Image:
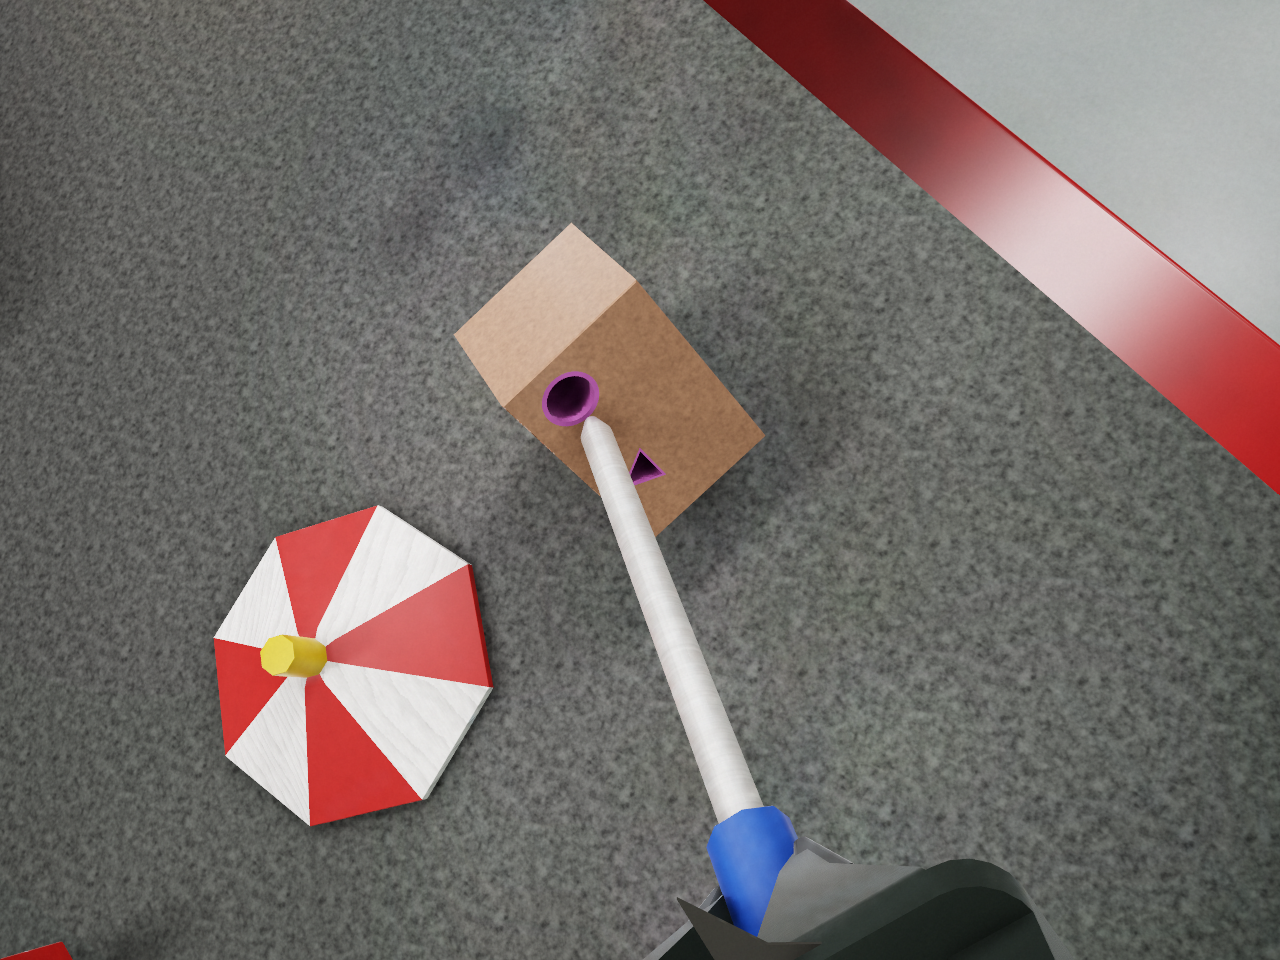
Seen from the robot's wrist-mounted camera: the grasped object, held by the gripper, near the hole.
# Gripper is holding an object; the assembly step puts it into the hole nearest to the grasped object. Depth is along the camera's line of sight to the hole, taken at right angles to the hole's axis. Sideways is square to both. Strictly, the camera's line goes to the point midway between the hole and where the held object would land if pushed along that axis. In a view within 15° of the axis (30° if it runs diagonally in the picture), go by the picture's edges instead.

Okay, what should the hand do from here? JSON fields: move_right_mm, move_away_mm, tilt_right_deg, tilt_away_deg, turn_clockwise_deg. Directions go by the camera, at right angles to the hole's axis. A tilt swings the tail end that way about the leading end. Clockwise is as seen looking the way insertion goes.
{"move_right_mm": -0.5, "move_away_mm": -8.7, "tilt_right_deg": 11, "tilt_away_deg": 0, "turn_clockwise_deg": 0}
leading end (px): (591, 421)
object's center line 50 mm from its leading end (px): (635, 538)
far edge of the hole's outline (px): (583, 415)
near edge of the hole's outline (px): (557, 382)
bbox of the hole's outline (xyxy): [546, 376, 594, 421]
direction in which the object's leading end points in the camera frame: [-0.25, -0.61, 0.75]
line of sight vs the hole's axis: 34 degrees
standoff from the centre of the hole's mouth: 2.1 mm
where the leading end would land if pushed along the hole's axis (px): (588, 418)
